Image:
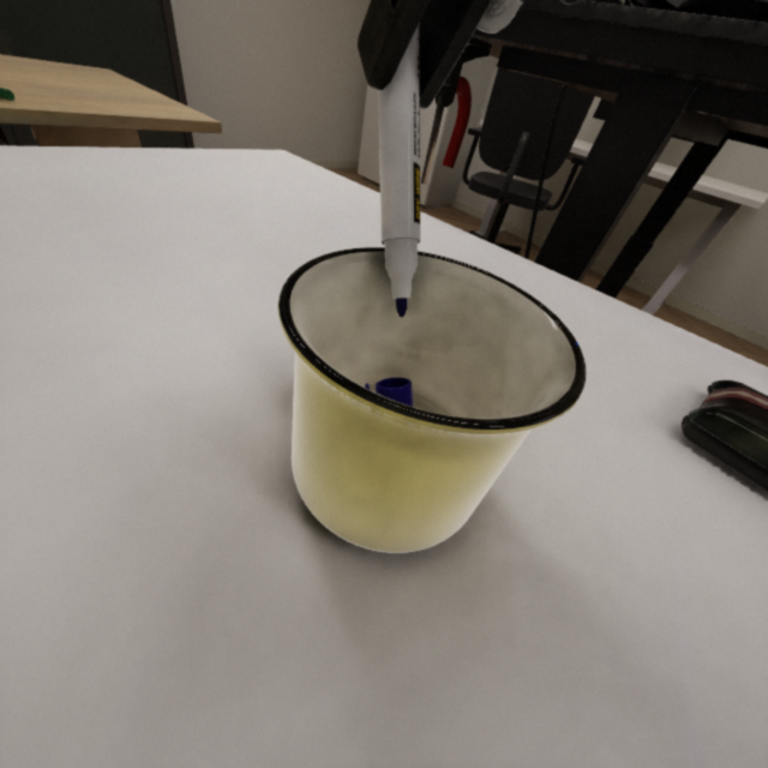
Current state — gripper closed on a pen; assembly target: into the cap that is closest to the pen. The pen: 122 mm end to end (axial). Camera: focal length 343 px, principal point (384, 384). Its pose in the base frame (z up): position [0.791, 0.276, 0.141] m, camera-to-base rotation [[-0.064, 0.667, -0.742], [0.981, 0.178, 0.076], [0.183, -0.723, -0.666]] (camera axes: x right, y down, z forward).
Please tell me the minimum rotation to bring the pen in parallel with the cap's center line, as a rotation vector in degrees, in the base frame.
[3, 8, 4]
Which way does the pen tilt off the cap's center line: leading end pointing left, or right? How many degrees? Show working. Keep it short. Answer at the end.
Leading end at (401, 317)
50 mm back along its center line: (400, 181)
If it were straight, that would be at (391, 175)
The difference has a component of 9.1 px right
At about 2.75 px/mm, that's 9.1 / 2.75 = 3.3 mm
Its rear end leans asin(3.3 / 50) = 4° that way, so its leading end points left
Final answer: 4 degrees left
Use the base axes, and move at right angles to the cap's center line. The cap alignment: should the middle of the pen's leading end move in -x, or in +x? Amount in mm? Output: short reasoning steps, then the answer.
Move right ≈ -5.7 mm, along [-0.08, 0.96, 0.27]
Move away from the camera ≈ -0.5 mm, along [-0.91, 0.04, -0.40]
x: -5.7 × -0.08 + -0.5 × -0.91 = 0.9 mm
Final answer: 0.9 mm +x
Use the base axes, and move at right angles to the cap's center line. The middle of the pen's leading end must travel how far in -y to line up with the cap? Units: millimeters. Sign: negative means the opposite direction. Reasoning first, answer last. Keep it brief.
Move right ≈ -5.7 mm, along [-0.08, 0.96, 0.27]
Move away from the camera ≈ -0.5 mm, along [-0.91, 0.04, -0.40]
y: -5.7 × 0.96 + -0.5 × 0.04 = -5.5 mm
Final answer: 5.5
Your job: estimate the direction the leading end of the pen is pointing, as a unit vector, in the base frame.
[0.52, 0.21, -0.83]
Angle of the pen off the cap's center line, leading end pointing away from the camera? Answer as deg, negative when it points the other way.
-8
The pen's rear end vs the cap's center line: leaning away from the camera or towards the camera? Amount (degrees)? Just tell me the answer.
8 degrees away
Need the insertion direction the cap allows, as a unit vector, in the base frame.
[0.40, 0.28, -0.87]
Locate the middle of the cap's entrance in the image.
(393, 382)
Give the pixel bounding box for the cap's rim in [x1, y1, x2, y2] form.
[377, 378, 408, 387]
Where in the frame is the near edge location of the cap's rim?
(393, 387)
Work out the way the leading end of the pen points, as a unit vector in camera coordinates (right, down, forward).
[0.02, 0.98, 0.18]
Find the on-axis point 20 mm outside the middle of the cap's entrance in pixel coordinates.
(389, 336)
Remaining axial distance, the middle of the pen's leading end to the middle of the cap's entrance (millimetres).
26.9 mm
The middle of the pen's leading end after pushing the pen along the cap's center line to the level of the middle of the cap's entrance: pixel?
(406, 381)
